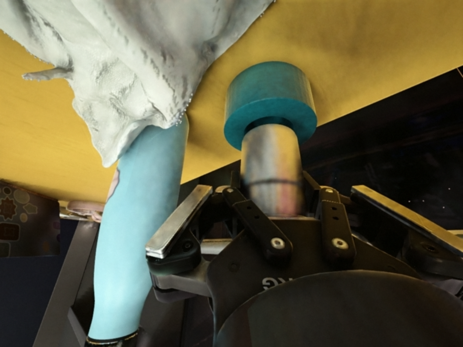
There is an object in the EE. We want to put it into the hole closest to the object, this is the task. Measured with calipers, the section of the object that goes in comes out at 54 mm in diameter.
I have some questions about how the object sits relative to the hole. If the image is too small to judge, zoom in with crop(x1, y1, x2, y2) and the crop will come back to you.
crop(160, 50, 370, 260)
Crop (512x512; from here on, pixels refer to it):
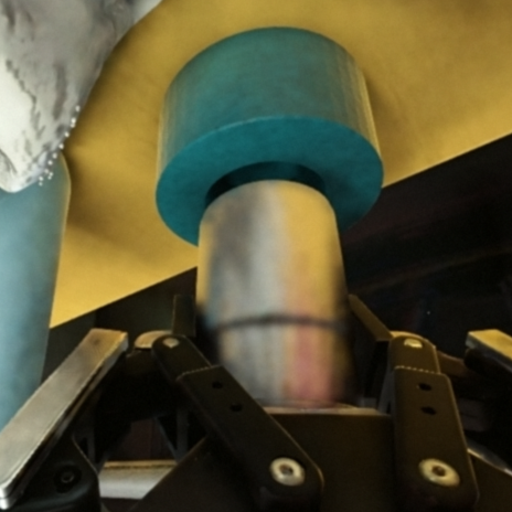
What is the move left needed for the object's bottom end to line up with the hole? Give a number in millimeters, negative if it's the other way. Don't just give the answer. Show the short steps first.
Leading end at (264, 219), hole at (264, 203)
Gap along the axis ≈ 18.1 mm
Pushed straight in, it lands at (262, 183)
Its miss has a component of 0.4 px left
Scale that way ≈ 2.32 px/mm
Offset = 0.4 / 2.32 = 0.2 mm
=> -0.2
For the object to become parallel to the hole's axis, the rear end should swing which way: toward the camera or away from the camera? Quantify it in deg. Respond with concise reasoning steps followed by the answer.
If it were straight, the object would be seen about 56° from end-on
It's seen about 53° from end-on
Its rear end leans 56 - 53 = 3° toward the camera, so its leading end points away from the camera
=> Away, 3°
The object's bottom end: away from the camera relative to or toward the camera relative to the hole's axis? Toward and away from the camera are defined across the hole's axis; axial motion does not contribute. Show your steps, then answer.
Leading end at (264, 219), hole at (264, 203)
Gap along the axis ≈ 18.1 mm
Pushed straight in, it lands at (262, 183)
Its miss has a component of 19.7 px toward the camera
Scale that way ≈ 1.41 px/mm
Offset = 19.7 / 1.41 = 14.0 mm
=> Toward
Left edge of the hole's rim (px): (204, 210)
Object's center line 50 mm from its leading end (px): (271, 331)
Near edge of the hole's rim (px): (261, 162)
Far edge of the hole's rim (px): (266, 235)
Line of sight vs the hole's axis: 54°
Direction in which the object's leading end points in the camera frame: [0.05, -0.89, 0.45]
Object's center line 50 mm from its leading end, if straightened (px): (272, 334)
